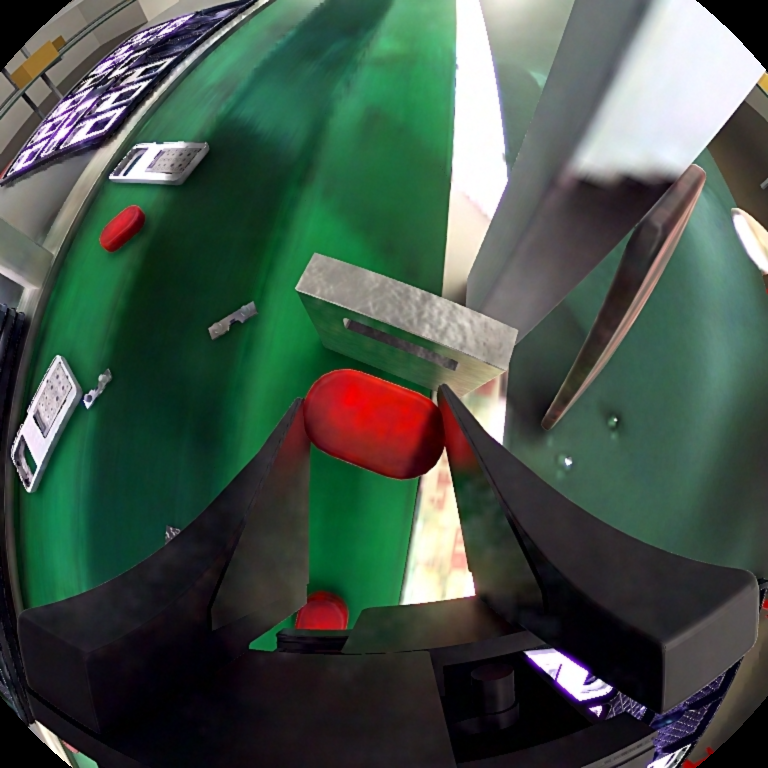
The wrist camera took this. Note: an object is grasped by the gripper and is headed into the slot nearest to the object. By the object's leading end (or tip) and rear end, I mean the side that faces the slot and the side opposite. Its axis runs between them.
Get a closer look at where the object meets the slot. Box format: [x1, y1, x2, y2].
[320, 200, 600, 480]
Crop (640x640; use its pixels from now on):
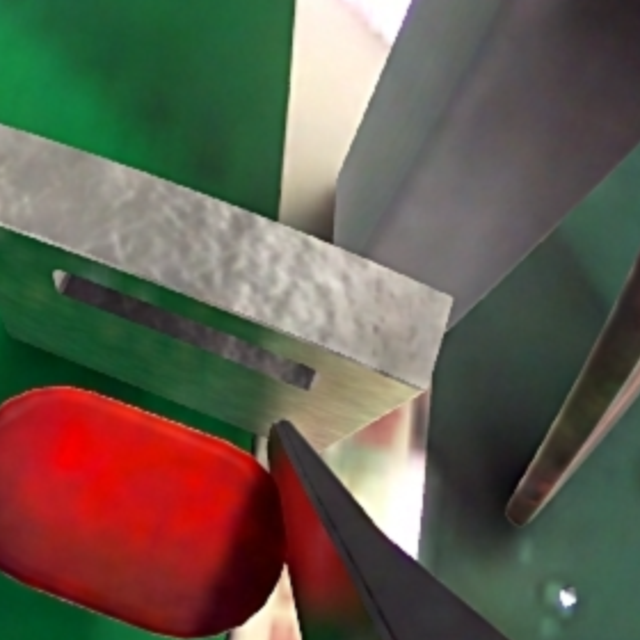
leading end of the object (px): (158, 420)
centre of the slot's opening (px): (184, 330)
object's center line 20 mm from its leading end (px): (117, 530)
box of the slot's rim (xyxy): [52, 272, 318, 388]
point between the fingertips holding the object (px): (111, 447)
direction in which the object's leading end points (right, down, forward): [0.35, -0.92, 0.17]
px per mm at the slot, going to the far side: 1.4
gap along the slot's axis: 24 mm
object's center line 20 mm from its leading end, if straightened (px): (114, 529)
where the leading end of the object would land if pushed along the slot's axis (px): (208, 297)
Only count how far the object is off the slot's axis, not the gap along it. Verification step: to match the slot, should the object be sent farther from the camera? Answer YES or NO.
YES
